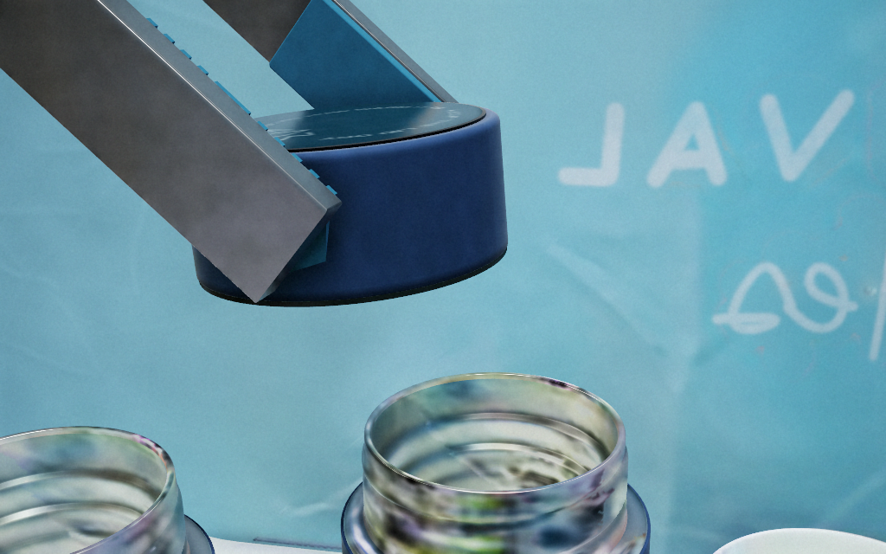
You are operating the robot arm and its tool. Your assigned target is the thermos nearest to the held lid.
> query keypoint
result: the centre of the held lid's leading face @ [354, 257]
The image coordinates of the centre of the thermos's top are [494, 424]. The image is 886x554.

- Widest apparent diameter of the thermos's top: 263 px
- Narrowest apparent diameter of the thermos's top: 122 px
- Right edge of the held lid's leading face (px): [508, 244]
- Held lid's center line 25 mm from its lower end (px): [340, 136]
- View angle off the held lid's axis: 75°
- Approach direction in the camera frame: [0.02, 0.95, 0.33]
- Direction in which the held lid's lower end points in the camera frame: [0.08, 0.96, 0.28]
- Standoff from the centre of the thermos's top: 30.5 mm
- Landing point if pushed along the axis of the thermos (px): [361, 392]

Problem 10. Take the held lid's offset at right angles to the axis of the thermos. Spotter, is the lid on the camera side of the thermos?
No

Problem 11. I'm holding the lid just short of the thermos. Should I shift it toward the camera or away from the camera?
I should shift it toward the camera.

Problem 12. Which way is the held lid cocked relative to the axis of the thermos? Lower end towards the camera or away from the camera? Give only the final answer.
Towards

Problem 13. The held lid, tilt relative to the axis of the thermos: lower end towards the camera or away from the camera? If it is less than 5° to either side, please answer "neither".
neither

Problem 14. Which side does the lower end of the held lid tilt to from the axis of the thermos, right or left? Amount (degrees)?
Right, 4°

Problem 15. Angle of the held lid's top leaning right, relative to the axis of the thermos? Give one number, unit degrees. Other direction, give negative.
-4
